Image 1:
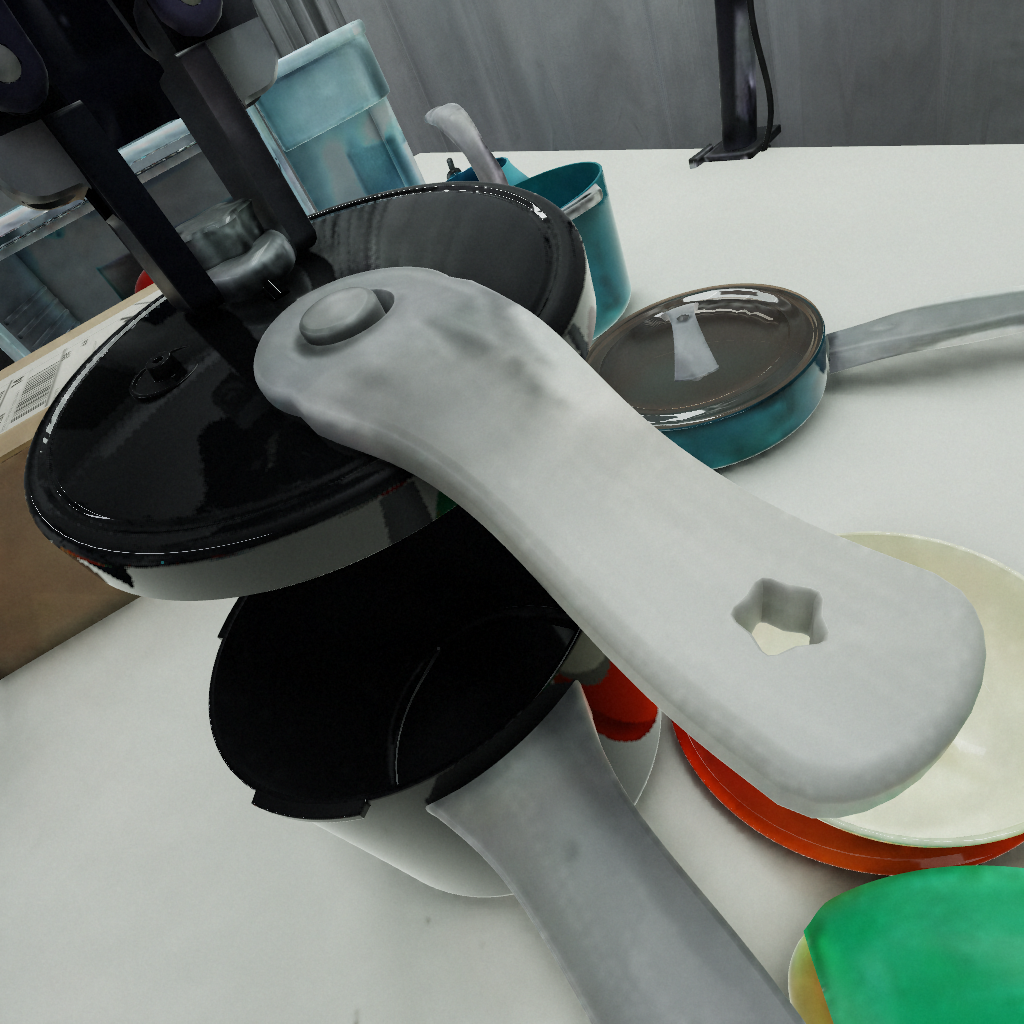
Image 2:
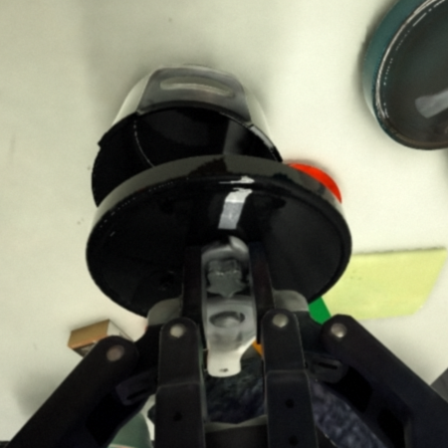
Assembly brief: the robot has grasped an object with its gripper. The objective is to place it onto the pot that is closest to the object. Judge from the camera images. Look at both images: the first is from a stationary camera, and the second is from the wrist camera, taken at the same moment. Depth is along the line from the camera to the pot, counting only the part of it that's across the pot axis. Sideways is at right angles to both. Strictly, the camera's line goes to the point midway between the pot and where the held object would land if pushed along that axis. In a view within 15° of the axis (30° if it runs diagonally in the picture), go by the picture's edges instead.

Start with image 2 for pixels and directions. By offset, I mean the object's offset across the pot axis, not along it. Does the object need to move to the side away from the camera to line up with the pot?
Yes

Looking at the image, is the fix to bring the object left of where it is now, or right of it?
The fix is to bring it left.

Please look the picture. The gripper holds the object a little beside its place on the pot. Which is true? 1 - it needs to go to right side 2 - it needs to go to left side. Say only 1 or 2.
2

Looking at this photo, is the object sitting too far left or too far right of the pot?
It's sitting too far right.

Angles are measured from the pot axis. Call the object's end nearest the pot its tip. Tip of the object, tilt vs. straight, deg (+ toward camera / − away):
9.1°

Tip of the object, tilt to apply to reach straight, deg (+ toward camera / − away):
-9.1°

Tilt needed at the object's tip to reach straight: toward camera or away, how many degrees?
Away, 9.1°
